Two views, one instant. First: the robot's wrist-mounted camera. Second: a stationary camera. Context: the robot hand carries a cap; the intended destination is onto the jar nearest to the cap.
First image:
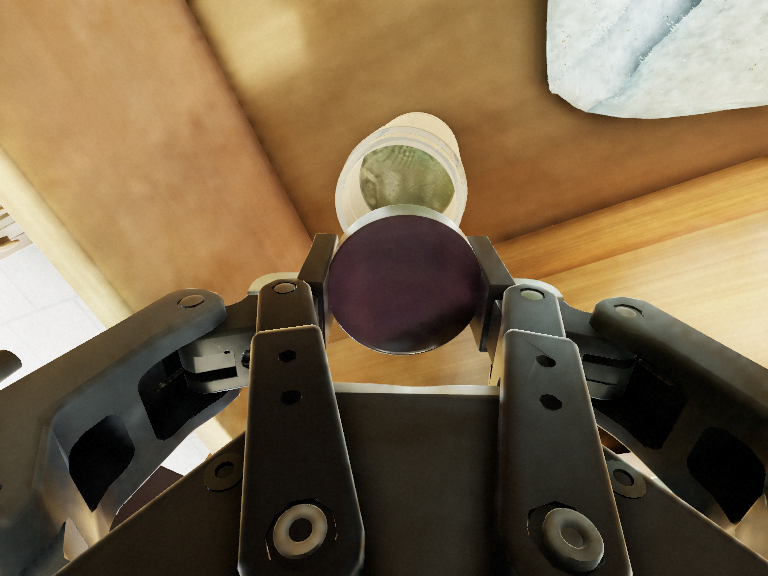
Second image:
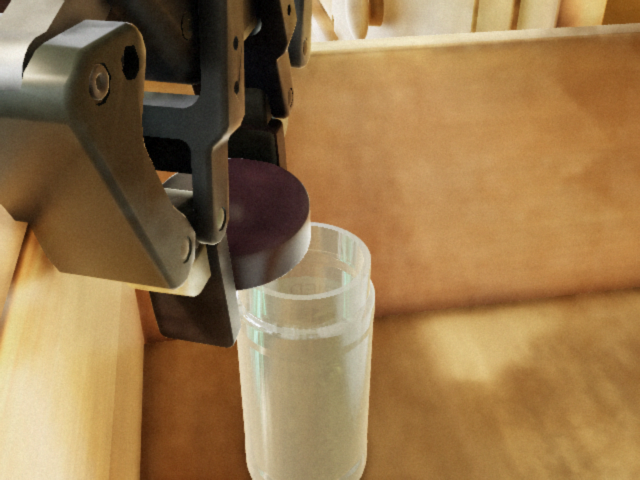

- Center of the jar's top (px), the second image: [303, 257]
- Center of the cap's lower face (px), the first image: [402, 274]
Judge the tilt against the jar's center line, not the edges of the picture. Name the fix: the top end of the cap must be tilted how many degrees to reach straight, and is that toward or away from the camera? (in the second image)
7 degrees away from the camera
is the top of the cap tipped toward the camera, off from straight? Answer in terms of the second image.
yes
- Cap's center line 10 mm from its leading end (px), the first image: [404, 289]
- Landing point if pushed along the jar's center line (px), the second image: [234, 253]
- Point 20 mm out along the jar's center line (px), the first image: [390, 227]
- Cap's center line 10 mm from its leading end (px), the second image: [230, 208]
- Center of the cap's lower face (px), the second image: [232, 236]
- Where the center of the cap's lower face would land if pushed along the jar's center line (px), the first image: [404, 267]
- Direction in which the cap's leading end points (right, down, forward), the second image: [0.00, 0.75, 0.66]
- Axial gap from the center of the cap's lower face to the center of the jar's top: 5.8 mm
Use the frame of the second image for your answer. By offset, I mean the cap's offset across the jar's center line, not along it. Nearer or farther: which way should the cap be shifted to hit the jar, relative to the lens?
Nearer
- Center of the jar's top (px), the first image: [398, 205]
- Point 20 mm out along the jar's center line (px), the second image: [302, 197]
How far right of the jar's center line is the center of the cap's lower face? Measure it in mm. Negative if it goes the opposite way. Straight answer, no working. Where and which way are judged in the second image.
-19.7
